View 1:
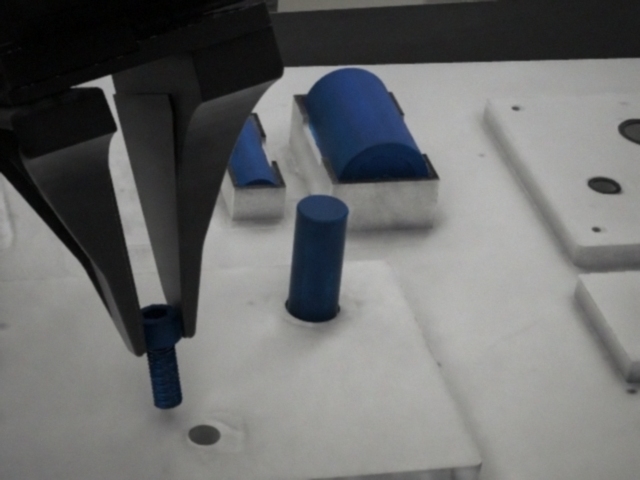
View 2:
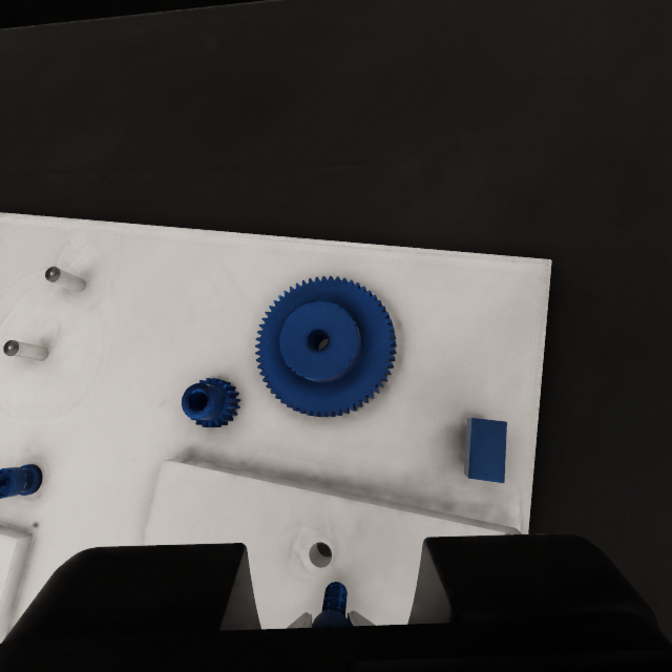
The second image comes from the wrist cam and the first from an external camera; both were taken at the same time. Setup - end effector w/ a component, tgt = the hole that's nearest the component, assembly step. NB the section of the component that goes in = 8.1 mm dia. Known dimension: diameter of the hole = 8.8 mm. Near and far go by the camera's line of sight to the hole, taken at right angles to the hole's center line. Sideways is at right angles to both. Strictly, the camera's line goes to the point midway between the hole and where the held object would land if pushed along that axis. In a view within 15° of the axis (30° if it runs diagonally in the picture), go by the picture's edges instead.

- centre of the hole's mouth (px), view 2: (320, 554)
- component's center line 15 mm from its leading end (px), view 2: (332, 618)
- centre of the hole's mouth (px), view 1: (204, 434)
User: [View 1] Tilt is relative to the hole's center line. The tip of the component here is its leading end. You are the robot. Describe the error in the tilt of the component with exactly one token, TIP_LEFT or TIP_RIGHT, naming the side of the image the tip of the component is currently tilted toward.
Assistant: TIP_RIGHT
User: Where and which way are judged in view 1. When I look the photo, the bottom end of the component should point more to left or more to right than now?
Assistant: left
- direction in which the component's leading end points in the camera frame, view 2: [0.07, 0.00, 1.00]
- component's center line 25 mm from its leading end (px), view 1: (157, 324)
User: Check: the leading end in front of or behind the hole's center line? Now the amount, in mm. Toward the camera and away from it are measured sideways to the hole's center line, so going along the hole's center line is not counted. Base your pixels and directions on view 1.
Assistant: behind, 7.7 mm
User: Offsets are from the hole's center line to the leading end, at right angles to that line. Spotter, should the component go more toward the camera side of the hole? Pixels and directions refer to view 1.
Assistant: Yes
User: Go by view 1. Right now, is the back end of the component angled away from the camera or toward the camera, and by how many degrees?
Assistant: Away from the camera, 9 degrees
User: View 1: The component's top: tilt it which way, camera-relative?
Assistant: Toward the camera.
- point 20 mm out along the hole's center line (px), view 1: (208, 377)
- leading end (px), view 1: (168, 402)
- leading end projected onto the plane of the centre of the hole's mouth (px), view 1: (168, 415)
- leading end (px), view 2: (336, 591)
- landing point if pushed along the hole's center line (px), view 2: (338, 587)
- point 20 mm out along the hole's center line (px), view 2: (307, 571)
